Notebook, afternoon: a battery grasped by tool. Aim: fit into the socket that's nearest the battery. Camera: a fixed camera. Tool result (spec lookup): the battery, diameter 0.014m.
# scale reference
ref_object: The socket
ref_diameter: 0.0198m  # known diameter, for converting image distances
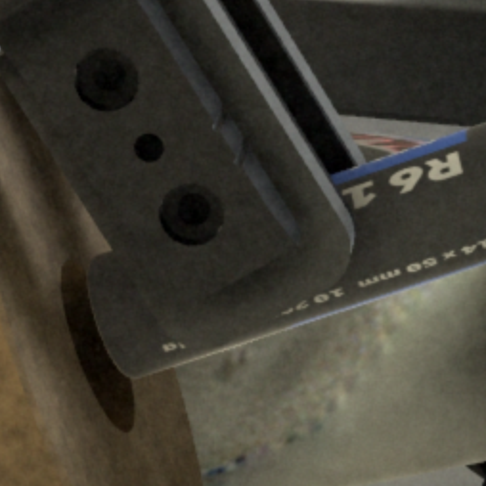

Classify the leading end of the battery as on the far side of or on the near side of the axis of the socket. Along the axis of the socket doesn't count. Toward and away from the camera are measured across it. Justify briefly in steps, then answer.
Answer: Leading end at (102, 321), socket at (98, 345)
Gap along the axis ≈ 2.1 mm
Pushed straight in, it lands at (85, 327)
Its miss has a component of 6.3 px to the near side
Scale that way ≈ 2.29 px/mm
Offset = 6.3 / 2.29 = 2.8 mm
Final answer: Near side
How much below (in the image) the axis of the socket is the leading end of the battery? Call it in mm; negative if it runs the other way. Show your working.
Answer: Leading end at (102, 321), socket at (98, 345)
Gap along the axis ≈ 2.1 mm
Pushed straight in, it lands at (85, 327)
Its miss has a component of 21.1 px toward the top of the picture
Scale that way ≈ 9.25 px/mm
Offset = 21.1 / 9.25 = 2.3 mm
Final answer: -2.3
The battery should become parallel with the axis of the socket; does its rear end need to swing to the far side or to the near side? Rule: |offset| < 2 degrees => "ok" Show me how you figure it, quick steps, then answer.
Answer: If it were straight, the battery would be seen about 76° from end-on
It's seen about 75° from end-on
Its rear end leans 76 - 75 = 1° to the near side, so its leading end points to the far side
Final answer: ok
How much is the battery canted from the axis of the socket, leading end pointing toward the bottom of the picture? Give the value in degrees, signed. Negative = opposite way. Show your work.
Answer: Leading end at (102, 321)
30 mm back along its center line: (363, 234)
If it were straight, that would be at (362, 228)
The difference has a component of 5.7 px toward the bottom of the picture
At about 9.5 px/mm, that's 5.7 / 9.5 = 0.6 mm
Its rear end leans asin(0.6 / 30) = 1° that way, so its leading end points toward the top of the picture
Final answer: -1
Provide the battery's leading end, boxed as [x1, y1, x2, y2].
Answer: [76, 260, 128, 383]
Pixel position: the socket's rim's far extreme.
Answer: (118, 337)
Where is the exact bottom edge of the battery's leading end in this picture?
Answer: (123, 383)
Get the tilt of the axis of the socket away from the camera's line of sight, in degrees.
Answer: 76
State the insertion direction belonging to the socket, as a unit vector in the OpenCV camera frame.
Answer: [-0.92, 0.34, 0.21]
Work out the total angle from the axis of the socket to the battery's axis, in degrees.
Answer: 2
